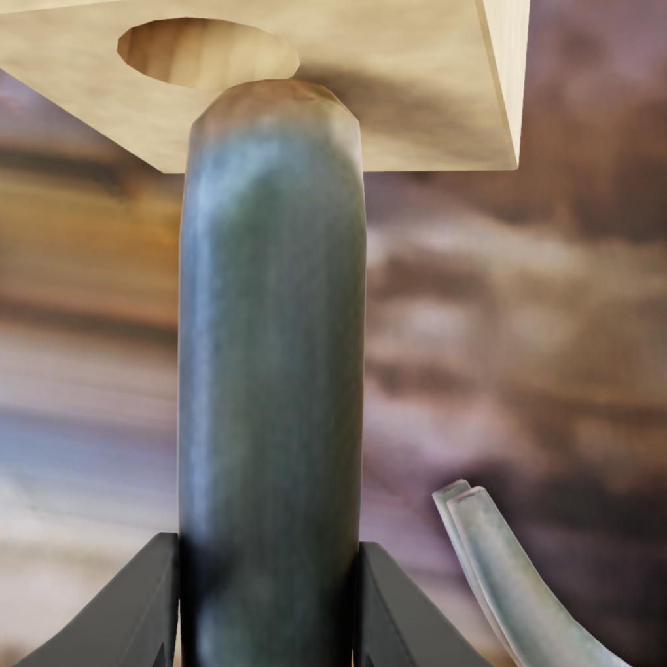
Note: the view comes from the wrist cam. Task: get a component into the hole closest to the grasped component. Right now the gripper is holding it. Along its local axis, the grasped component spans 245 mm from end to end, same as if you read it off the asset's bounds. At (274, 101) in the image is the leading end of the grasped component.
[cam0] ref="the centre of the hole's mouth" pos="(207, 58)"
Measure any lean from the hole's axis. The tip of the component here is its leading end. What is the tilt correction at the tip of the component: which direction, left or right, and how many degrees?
Right, 5°

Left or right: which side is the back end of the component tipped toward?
Right

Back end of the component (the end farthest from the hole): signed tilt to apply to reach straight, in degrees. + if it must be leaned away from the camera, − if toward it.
2°

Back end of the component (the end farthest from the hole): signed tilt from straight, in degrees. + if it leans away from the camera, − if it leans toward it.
-2°

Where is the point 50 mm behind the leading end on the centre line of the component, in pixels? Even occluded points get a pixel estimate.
(269, 427)

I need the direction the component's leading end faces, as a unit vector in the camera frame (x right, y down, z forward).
[0.02, -0.99, 0.17]

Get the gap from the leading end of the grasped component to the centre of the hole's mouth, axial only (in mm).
6 mm

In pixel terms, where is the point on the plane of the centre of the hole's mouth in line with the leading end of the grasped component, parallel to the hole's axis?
(278, 66)
